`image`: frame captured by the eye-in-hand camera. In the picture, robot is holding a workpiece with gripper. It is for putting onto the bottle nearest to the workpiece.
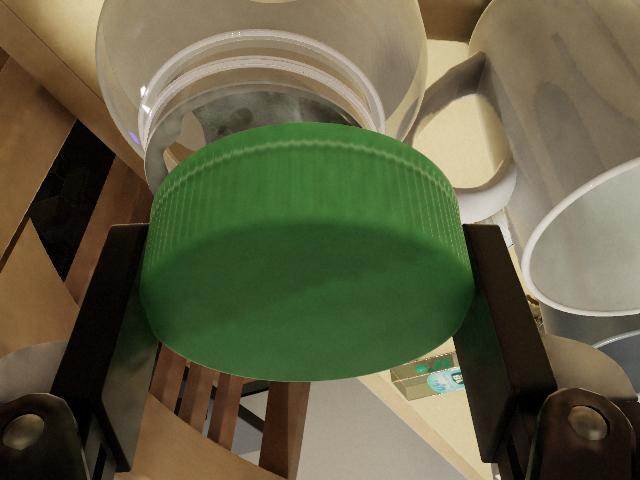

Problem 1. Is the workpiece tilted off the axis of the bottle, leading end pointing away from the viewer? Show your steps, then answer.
If it were straight, the workpiece would be seen about 50° from end-on
It's seen about 54° from end-on
Its back end leans 54 - 50 = 4° away from the viewer, so its leading end points toward the viewer
So: no
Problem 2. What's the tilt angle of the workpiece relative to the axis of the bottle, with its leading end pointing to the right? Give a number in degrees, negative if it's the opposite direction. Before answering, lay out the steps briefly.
Leading end at [306, 232]
10 mm back along its center line: [307, 276]
If it were straight, that would be at [307, 274]
The difference has a component of 0.4 px to the left
At about 5.41 px/mm, that's 0.4 / 5.41 = 0.1 mm
Its back end leans asin(0.1 / 10) = 1° that way, so its leading end points to the right
So: 1
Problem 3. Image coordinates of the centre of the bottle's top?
[263, 178]
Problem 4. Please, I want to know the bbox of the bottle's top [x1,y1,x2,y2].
[142, 82, 378, 250]
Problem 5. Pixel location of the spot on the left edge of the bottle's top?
[144, 179]
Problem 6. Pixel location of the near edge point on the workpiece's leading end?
[310, 120]
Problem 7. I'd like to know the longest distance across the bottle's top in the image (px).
236
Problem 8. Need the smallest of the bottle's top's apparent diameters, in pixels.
168
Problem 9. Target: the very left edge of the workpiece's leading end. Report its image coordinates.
[153, 232]
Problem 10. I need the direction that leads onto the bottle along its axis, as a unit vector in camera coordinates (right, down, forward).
[-0.04, -0.77, 0.63]
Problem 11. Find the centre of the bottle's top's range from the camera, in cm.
13.0 cm
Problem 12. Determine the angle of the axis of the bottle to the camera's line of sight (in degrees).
45
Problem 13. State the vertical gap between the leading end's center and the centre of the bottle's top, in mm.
15.1
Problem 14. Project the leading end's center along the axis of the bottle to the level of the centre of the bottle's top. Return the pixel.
[304, 177]
